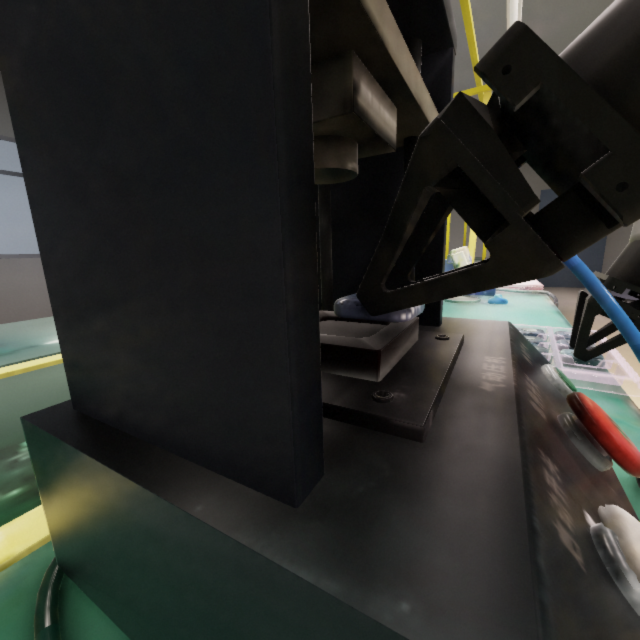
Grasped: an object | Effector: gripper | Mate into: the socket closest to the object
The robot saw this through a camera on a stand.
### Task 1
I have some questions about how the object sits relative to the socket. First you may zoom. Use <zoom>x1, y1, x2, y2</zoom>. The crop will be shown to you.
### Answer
<zoom>270, 170, 610, 510</zoom>
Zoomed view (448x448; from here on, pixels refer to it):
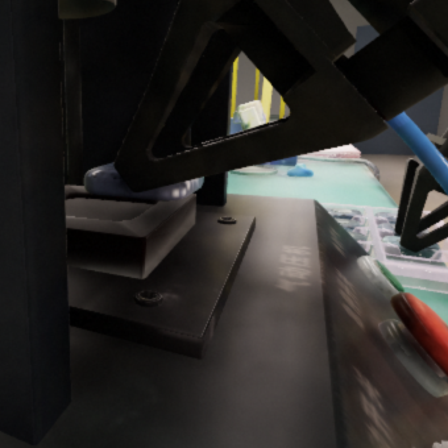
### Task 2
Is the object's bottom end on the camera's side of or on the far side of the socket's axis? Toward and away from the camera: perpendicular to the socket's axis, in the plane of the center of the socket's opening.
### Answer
camera's side
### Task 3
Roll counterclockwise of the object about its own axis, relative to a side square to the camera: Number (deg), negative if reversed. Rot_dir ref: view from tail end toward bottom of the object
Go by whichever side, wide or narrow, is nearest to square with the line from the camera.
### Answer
-22
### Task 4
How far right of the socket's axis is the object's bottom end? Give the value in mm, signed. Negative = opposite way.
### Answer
22
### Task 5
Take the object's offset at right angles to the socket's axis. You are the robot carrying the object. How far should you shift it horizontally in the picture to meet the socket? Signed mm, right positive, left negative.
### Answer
-22 mm
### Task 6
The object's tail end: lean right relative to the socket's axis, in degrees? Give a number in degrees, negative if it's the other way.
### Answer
0
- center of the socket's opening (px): (94, 204)
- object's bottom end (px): (143, 189)
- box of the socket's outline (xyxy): [19, 191, 164, 222]
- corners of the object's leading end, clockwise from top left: (77, 194), (116, 179), (207, 185), (180, 203)
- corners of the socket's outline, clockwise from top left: (19, 210), (70, 191), (164, 198), (128, 222)
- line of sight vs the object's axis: 78°
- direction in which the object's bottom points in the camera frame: [0.04, 0.98, 0.21]
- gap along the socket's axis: 8 mm
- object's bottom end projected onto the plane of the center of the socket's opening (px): (143, 208)
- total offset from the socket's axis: 24 mm
